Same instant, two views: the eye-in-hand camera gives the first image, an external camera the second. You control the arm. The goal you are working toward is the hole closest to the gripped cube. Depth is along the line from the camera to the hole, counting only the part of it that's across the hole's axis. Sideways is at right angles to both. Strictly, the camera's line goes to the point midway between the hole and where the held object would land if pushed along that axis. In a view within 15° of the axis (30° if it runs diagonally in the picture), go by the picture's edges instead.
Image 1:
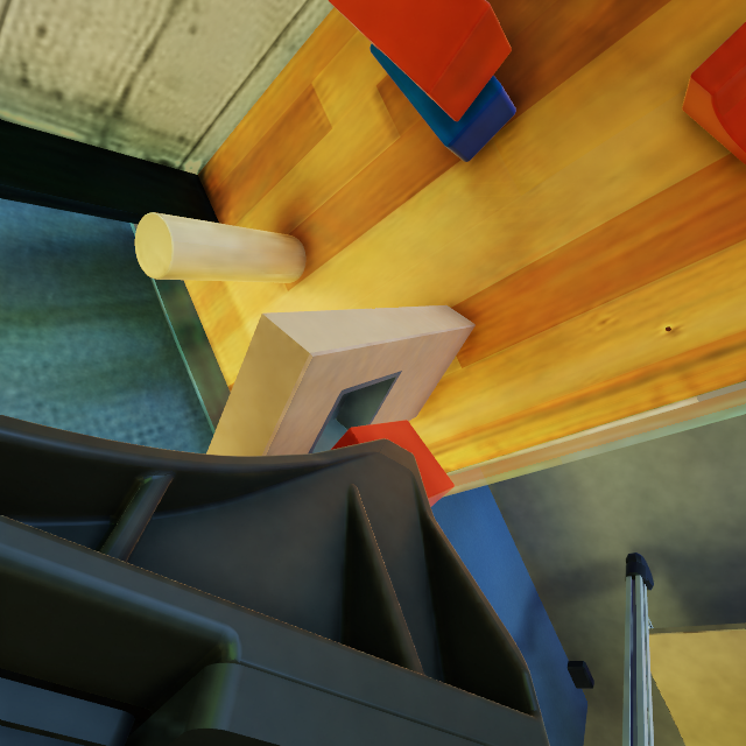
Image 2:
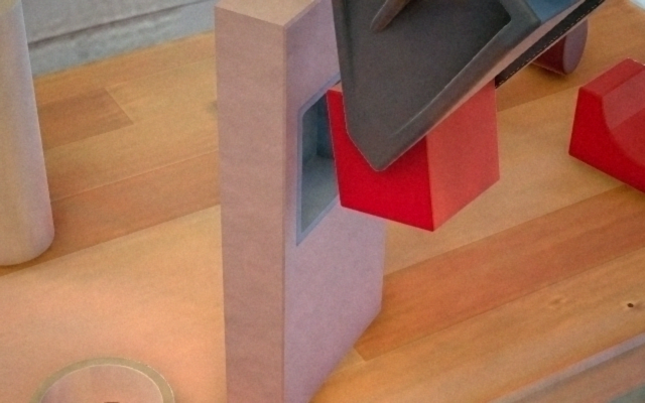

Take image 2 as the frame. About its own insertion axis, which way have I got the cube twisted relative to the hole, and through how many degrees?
Clockwise, through 2 degrees.

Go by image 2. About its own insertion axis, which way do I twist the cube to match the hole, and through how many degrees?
Counterclockwise, through 2 degrees.

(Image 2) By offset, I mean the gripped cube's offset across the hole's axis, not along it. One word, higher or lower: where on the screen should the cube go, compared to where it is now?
lower

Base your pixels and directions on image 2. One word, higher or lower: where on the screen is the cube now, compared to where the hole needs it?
higher

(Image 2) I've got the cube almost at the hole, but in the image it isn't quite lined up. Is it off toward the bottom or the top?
top

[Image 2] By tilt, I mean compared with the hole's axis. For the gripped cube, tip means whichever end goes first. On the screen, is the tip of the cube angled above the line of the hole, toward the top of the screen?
No

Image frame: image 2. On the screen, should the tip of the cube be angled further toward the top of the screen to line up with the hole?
Yes

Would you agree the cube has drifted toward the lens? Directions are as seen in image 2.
Yes

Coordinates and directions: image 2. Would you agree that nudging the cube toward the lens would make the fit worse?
Yes

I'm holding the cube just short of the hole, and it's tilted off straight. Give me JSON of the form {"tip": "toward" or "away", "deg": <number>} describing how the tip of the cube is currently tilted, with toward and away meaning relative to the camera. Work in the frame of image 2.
{"tip": "away", "deg": 15}

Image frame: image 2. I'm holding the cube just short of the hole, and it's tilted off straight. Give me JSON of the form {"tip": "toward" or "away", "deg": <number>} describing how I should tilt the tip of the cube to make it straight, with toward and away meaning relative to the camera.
{"tip": "toward", "deg": 15}
